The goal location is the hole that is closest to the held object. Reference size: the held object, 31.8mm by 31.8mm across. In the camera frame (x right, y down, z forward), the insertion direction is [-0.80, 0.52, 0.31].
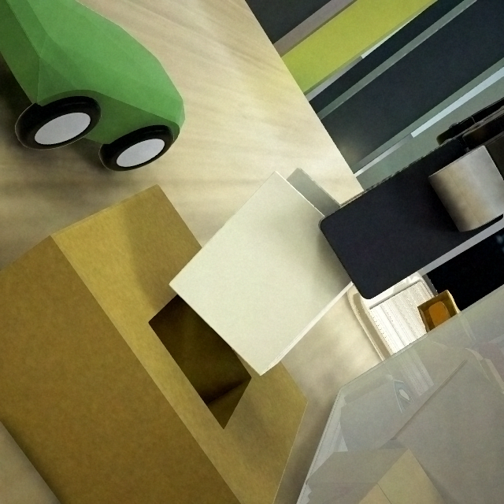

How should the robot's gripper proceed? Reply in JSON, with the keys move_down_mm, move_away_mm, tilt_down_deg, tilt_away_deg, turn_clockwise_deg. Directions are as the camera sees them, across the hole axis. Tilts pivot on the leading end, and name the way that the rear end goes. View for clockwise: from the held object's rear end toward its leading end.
{"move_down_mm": 2.7, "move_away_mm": 1.2, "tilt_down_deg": 15, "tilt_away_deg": -13, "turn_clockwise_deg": -11}

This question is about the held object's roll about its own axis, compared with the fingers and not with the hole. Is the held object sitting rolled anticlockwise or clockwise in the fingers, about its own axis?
Clockwise

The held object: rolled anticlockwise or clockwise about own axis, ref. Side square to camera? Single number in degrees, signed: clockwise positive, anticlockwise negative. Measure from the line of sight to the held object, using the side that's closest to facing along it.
6

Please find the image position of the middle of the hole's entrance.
[204, 352]

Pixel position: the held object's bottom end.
[225, 326]

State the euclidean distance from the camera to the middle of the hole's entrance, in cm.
20.8 cm

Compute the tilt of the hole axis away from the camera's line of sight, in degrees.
65

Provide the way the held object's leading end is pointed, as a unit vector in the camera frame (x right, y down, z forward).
[-0.68, 0.73, 0.07]

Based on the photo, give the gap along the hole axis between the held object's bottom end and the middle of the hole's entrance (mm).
9.7

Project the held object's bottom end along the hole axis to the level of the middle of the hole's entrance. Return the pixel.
[197, 344]

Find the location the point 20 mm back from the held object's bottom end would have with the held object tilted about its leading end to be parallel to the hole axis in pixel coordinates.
[287, 288]
